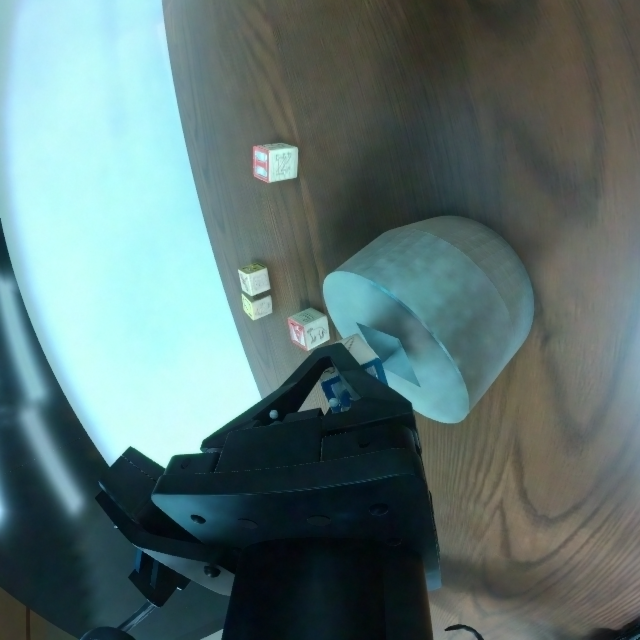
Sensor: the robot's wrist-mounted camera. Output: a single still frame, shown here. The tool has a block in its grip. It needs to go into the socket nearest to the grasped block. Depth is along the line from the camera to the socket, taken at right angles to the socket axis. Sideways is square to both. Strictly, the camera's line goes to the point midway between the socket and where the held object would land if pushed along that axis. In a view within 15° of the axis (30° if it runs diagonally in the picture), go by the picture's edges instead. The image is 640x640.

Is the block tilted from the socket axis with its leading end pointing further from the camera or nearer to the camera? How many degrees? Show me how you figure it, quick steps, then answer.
If it were straight, the block would be seen about 73° from end-on
It's seen about 80° from end-on
Its rear end leans 80 - 73 = 7° further from the camera, so its leading end points nearer to the camera
Final answer: Nearer, 7°

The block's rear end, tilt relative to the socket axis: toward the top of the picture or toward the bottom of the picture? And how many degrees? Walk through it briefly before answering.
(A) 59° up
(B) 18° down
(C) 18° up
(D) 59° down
Leading end at (376, 366)
20 mm back along its center line: (341, 382)
If it were straight, that would be at (348, 392)
The difference has a component of 12.3 px toward the top of the picture
At about 1.96 px/mm, that's 12.3 / 1.96 = 6.3 mm
Its rear end leans asin(6.3 / 20) = 18° that way, so its leading end points toward the bottom of the picture
Final answer: C

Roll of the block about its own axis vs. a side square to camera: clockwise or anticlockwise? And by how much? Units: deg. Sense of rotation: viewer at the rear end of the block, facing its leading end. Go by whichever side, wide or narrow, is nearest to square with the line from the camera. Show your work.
Across its leading end, its midline runs from (368, 343) to (382, 387)
Square to the camera, that would run from (364, 340) to (387, 392)
So it's rolled about 35° clockwise
Final answer: Clockwise, 35°

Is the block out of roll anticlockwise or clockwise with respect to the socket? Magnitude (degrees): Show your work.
Across its leading end, its midline runs from (368, 343) to (382, 387)
Matched to the socket, that would run from (369, 343) to (382, 387)
So it's rolled about 1° anticlockwise
Final answer: Anticlockwise, 1°

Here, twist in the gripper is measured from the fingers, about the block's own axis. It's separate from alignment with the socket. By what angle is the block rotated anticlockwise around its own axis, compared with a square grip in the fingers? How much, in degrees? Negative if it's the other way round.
+2
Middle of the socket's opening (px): (388, 354)
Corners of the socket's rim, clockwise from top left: (355, 322), (398, 338), (421, 387), (380, 366)
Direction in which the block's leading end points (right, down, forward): [0.92, -0.39, 0.07]
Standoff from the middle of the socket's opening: 9.5 mm
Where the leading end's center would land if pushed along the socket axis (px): (388, 354)
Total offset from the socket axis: 0.5 mm
